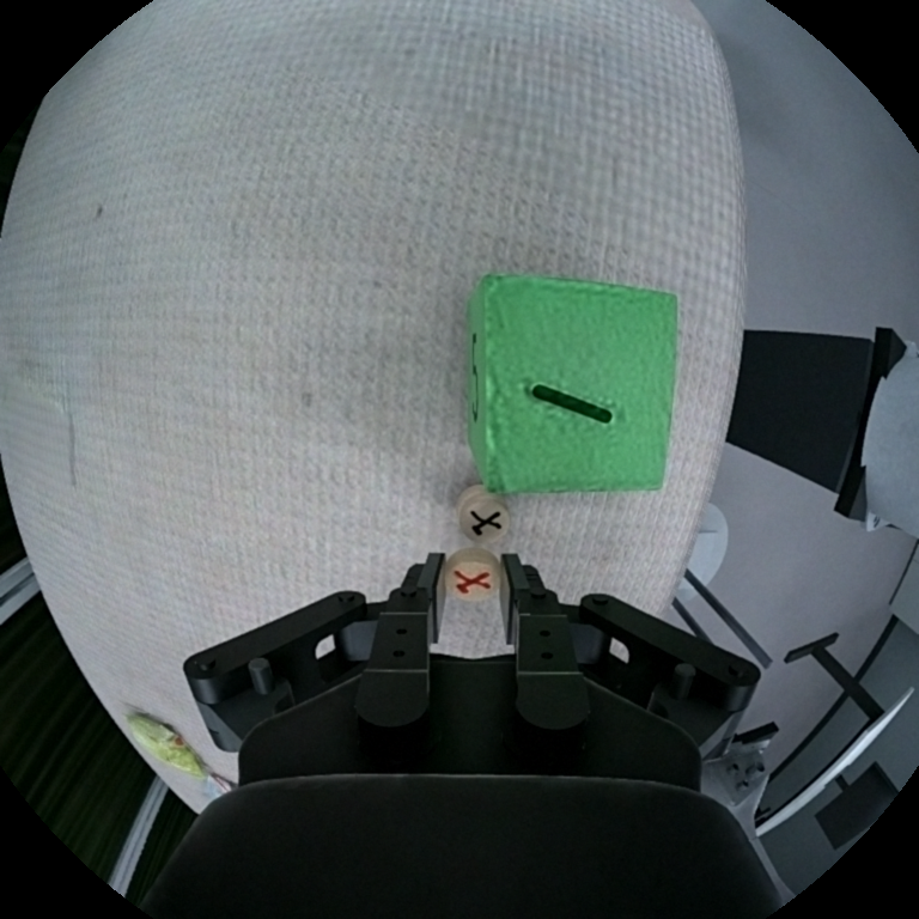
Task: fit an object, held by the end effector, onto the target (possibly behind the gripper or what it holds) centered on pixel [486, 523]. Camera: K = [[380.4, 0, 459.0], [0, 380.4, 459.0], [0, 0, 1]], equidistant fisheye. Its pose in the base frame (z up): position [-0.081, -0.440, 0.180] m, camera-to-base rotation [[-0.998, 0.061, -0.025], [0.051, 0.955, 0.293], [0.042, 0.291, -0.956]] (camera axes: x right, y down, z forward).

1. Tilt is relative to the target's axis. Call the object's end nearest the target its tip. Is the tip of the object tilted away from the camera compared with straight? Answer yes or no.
no
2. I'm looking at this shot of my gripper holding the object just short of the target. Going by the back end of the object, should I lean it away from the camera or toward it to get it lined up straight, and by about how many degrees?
Toward the camera, 7°
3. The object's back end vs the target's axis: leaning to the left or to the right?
Left
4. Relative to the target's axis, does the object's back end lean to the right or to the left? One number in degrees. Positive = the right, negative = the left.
-6
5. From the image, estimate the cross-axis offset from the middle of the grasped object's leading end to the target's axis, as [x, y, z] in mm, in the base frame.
[-8.0, -10.2, 0.0]
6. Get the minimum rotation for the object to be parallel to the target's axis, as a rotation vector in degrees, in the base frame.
[7, -5, 0]
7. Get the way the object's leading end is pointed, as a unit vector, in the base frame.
[-0.09, -0.13, -0.99]
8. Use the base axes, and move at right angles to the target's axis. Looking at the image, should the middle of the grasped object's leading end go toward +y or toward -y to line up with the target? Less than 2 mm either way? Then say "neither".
-y
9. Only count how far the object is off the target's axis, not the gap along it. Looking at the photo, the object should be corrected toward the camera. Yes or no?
Yes
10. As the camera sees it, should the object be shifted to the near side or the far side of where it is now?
the near side
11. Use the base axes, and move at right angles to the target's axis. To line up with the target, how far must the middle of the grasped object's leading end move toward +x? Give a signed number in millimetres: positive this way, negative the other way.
-8.0
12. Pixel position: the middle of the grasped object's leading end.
[473, 567]
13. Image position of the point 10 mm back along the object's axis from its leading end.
[472, 582]
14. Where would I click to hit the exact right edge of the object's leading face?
[500, 563]
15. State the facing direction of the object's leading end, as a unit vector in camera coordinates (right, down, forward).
[0.04, -0.42, 0.91]
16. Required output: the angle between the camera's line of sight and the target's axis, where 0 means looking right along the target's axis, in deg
27
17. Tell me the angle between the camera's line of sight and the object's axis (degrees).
41
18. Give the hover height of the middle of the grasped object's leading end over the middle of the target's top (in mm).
20.8
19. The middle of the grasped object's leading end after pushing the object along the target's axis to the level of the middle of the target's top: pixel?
[469, 543]
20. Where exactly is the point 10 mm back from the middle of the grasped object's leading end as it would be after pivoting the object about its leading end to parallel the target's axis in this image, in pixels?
[474, 580]
